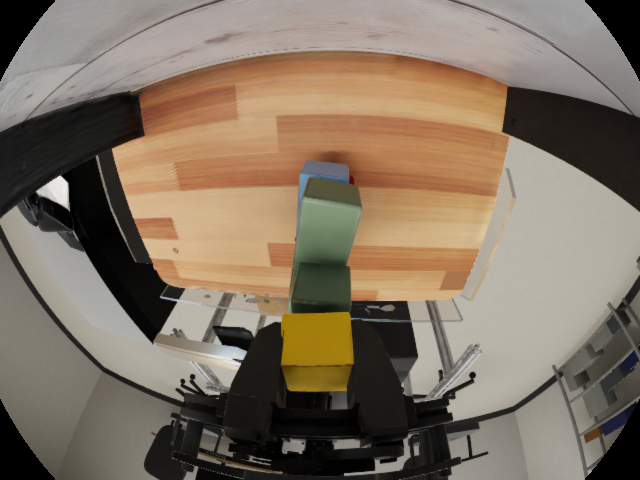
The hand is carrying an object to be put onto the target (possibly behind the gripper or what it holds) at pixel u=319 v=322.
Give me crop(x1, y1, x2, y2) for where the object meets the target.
crop(250, 270, 380, 400)
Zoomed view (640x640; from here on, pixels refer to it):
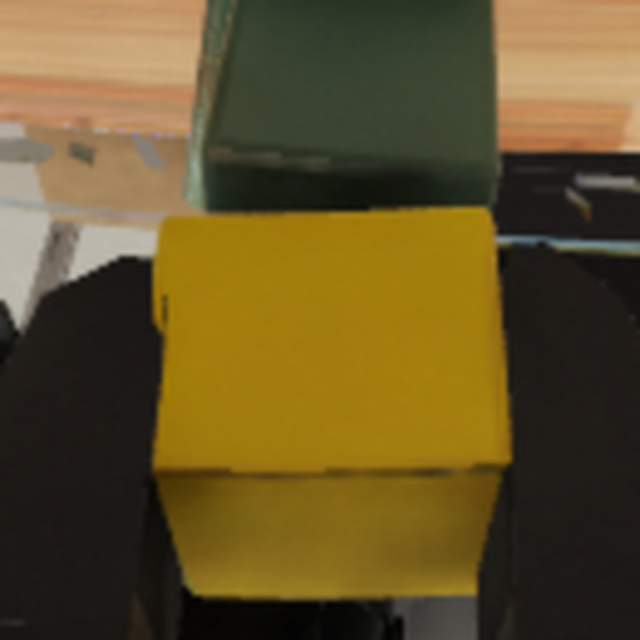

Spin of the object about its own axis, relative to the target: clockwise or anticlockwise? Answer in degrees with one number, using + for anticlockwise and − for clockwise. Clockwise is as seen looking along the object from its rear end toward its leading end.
6.5

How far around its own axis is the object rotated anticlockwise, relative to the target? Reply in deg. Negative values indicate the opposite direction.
6.5

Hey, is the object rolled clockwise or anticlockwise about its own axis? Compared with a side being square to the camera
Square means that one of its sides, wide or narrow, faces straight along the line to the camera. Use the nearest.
anticlockwise

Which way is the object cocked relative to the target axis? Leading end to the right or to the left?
left

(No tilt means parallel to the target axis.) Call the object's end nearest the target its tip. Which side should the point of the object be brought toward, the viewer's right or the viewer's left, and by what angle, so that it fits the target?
The viewer's right, 3.9°

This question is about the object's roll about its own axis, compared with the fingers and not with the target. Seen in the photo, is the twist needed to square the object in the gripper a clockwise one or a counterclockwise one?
It's a clockwise twist.

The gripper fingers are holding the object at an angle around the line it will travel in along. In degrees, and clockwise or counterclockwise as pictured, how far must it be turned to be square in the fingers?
3.9 degrees, clockwise

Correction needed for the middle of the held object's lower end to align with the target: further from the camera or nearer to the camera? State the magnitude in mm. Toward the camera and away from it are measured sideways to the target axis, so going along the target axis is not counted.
1.9 mm further

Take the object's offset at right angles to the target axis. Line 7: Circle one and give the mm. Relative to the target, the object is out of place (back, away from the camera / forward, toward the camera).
Forward, toward the camera, 1.9 mm
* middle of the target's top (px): (342, 258)
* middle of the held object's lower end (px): (336, 299)
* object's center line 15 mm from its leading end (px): (333, 433)
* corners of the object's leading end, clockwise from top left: (157, 210), (494, 200), (487, 368), (206, 375)
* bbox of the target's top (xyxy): [197, 148, 502, 346]
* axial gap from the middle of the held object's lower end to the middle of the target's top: 6.5 mm
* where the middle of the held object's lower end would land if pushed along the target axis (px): (341, 247)
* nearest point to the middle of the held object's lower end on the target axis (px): (336, 310)
